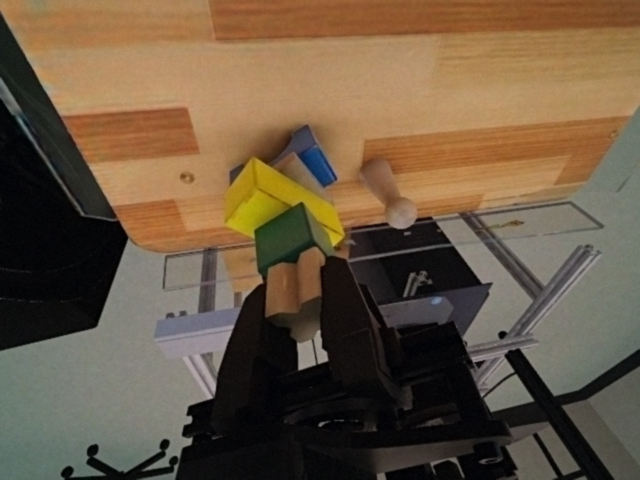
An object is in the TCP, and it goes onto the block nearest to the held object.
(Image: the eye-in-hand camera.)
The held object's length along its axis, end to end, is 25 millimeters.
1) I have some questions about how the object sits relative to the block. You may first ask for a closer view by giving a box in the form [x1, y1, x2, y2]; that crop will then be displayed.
[200, 190, 370, 360]
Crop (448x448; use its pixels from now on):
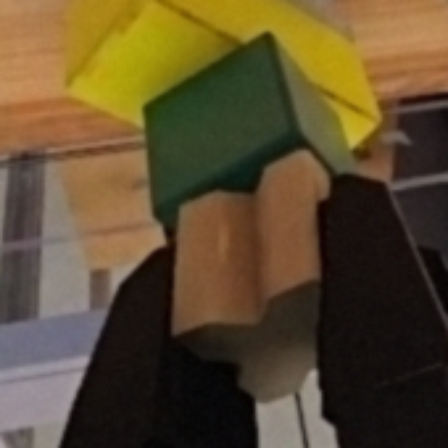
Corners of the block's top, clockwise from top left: (148, 218), (299, 133), (378, 222), (242, 294)
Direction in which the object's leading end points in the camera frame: [-0.06, -0.69, 0.72]

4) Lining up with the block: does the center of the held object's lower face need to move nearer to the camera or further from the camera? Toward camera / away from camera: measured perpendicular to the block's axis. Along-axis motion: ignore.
Further

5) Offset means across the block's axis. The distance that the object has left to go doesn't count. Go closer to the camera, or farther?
Farther.

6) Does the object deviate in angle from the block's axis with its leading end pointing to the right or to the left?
Right

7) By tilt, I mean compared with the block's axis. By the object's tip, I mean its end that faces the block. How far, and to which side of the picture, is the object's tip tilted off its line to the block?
8° to the right

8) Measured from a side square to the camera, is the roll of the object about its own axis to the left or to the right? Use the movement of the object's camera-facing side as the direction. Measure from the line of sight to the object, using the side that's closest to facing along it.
Left

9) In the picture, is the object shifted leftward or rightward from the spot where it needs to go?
It's shifted rightward.
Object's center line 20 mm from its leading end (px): (284, 320)
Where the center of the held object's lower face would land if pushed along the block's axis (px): (277, 204)
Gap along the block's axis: 3.3 mm
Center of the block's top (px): (268, 221)
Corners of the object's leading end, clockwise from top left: (176, 206), (305, 145), (378, 230), (259, 280)
